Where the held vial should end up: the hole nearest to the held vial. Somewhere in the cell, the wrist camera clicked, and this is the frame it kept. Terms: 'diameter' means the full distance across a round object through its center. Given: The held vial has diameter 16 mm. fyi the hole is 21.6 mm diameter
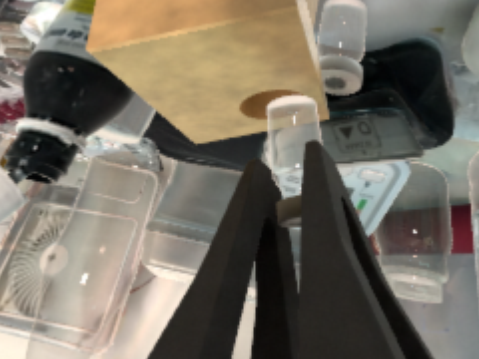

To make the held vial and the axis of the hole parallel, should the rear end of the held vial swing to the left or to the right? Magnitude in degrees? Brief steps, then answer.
Leading end at (291, 106)
20 mm back along its center line: (298, 169)
If it were straight, that would be at (299, 169)
The difference has a component of 1.1 px to the left
At about 3.4 px/mm, that's 1.1 / 3.4 = 0.3 mm
Its rear end leans asin(0.3 / 20) = 1° that way, so its leading end points to the right
So: 1° right
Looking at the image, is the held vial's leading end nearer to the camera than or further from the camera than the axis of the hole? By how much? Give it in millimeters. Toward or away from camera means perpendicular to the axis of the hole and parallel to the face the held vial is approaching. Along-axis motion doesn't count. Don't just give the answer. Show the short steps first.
Leading end at (291, 106), hole at (273, 105)
Gap along the axis ≈ 0.5 mm
Pushed straight in, it lands at (291, 105)
Its miss has a component of 2.1 px further from the camera
Scale that way ≈ 1.31 px/mm
Offset = 2.1 / 1.31 = 1.6 mm
So: 1.6 mm further
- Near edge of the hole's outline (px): (271, 90)
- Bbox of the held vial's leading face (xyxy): [266, 95, 315, 117]
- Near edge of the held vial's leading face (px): (290, 95)
